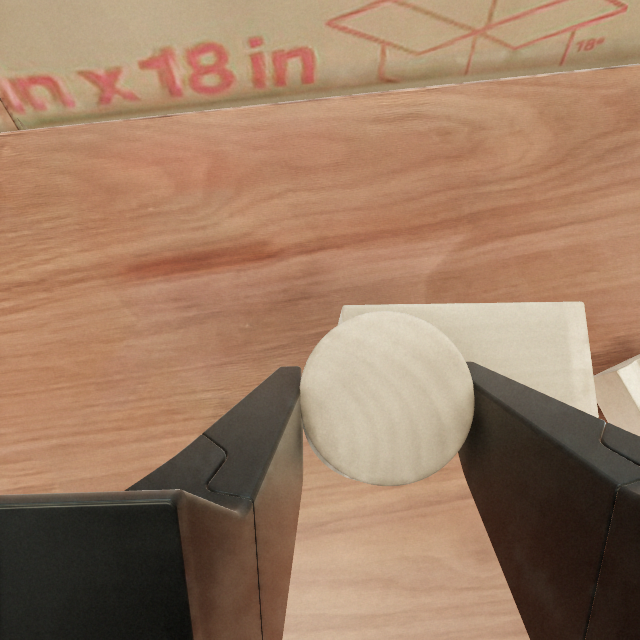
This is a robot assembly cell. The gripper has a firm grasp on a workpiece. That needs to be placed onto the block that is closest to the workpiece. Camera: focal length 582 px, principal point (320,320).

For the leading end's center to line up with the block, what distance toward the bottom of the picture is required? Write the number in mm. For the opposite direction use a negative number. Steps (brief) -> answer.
Leading end at (369,412), block at (469,361)
Gap along the axis ≈ 14.5 mm
Pushed straight on, it lands at (362,416)
Its miss has a component of 55.2 px toward the bottom of the picture
Scale that way ≈ 4.17 px/mm
Offset = 55.2 / 4.17 = 13.2 mm
Final answer: -13.2

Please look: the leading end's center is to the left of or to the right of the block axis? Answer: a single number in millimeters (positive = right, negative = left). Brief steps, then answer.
Leading end at (369,412), block at (469,361)
Gap along the axis ≈ 14.5 mm
Pushed straight on, it lands at (362,416)
Its miss has a component of 108.5 px left
Scale that way ≈ 4.15 px/mm
Offset = 108.5 / 4.15 = 26.1 mm
Final answer: -26.1

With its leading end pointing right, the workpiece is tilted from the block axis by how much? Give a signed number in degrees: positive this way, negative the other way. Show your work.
Leading end at (369,412)
20 mm back along its center line: (380,403)
If it were straight, that would be at (381,404)
The difference has a component of 0.5 px left
At about 5.56 px/mm, that's 0.5 / 5.56 = 0.1 mm
Its rear end leans asin(0.1 / 20) = 0° that way
Final answer: 0
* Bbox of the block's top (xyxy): [341, 300, 601, 425]
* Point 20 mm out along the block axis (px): (495,346)
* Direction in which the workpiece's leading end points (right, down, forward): [-0.02, 0.23, 0.97]
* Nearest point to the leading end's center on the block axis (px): (487,351)
